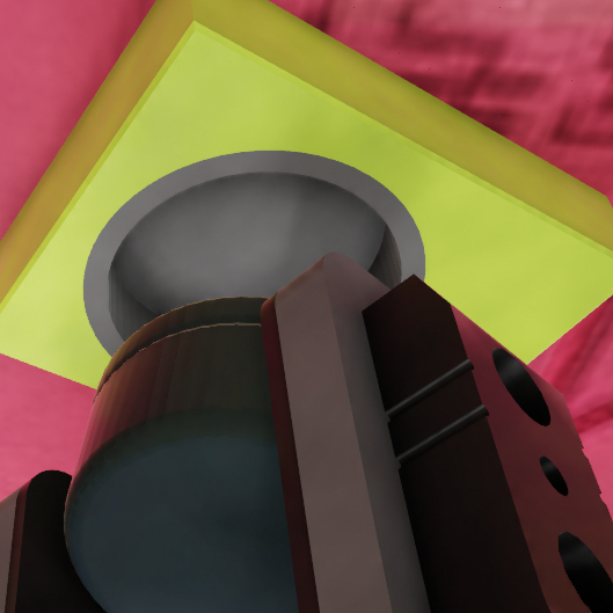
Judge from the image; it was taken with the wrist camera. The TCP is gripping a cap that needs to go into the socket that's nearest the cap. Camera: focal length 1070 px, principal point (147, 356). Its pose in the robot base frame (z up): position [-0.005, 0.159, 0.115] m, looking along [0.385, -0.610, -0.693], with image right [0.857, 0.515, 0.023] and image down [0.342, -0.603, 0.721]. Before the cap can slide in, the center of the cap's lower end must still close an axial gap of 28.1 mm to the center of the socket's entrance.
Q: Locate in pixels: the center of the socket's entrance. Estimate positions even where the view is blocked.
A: (253, 291)
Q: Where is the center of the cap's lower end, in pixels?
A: (254, 430)
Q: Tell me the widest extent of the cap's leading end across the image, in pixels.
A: 327 px
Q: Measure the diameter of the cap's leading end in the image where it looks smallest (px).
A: 249 px
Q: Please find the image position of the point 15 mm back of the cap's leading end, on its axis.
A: (238, 540)
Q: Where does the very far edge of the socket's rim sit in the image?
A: (265, 388)
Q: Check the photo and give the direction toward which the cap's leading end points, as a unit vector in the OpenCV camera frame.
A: [0.17, -0.58, 0.79]
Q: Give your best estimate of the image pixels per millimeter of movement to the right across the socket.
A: 8.3
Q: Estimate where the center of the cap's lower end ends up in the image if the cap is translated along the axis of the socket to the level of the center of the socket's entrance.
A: (231, 244)
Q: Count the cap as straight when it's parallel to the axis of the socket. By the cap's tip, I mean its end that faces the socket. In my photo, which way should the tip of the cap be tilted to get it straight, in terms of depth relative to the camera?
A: Toward the camera
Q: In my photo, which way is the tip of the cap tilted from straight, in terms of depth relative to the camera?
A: Away from the camera
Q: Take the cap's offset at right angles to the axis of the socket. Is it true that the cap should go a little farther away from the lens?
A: Yes
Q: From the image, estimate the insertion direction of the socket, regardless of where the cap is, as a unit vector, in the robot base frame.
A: [0.00, 0.00, -1.00]
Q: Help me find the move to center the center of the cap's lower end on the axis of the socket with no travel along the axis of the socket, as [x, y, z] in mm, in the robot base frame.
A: [6.5, -4.9, 0.0]
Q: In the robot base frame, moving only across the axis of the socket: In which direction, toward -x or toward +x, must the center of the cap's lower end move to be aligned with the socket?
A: +x
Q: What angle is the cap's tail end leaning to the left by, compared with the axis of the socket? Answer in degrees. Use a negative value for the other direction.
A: 9
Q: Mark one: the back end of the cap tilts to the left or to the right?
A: left
